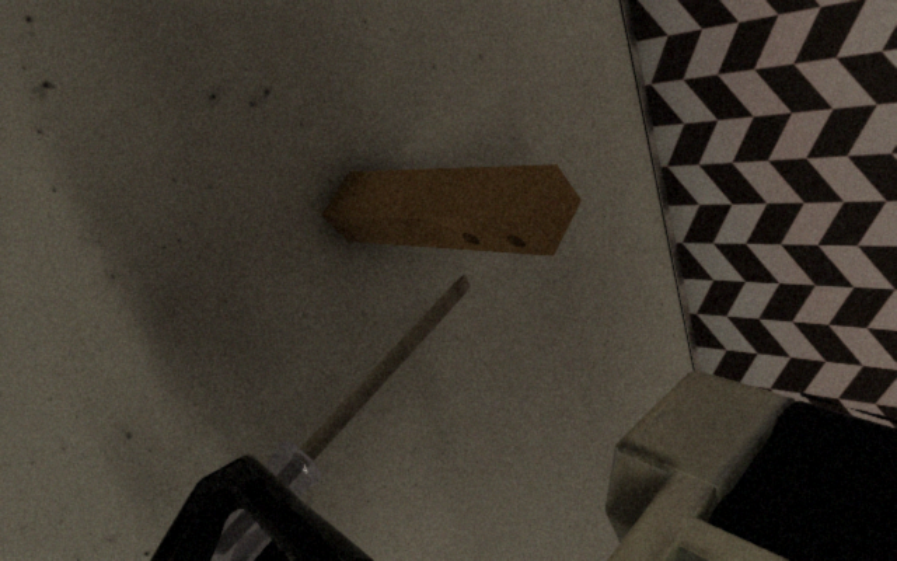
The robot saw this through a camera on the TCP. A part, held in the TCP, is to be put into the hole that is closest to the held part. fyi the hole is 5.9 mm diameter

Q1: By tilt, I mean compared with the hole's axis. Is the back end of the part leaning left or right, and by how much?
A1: Left, 11.9°
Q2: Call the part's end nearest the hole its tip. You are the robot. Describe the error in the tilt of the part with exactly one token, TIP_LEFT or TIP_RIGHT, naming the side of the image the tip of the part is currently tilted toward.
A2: TIP_RIGHT
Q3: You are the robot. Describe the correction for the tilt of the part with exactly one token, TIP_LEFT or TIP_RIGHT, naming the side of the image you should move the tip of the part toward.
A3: TIP_LEFT
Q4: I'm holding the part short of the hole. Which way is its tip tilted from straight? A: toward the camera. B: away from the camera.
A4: B
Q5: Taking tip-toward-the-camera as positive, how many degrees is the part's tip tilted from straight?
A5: -10.7 degrees
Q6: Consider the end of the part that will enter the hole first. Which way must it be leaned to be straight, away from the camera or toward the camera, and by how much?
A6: Toward the camera, 10.7°
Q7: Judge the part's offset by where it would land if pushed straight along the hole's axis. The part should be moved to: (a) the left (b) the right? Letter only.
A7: a
